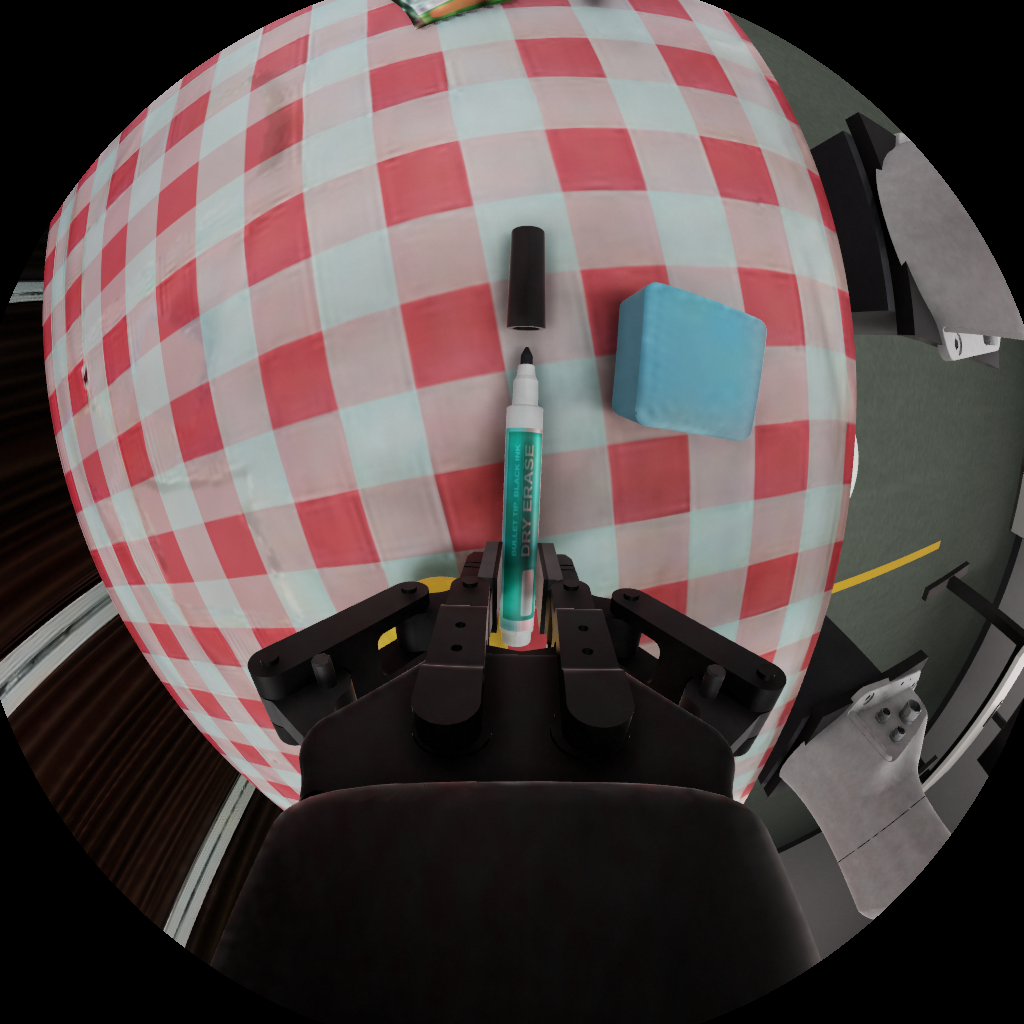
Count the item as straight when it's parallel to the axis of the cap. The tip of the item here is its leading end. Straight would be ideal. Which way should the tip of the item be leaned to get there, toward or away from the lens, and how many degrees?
Toward the lens, 14°
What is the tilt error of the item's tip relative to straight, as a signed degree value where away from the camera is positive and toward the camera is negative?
+14°
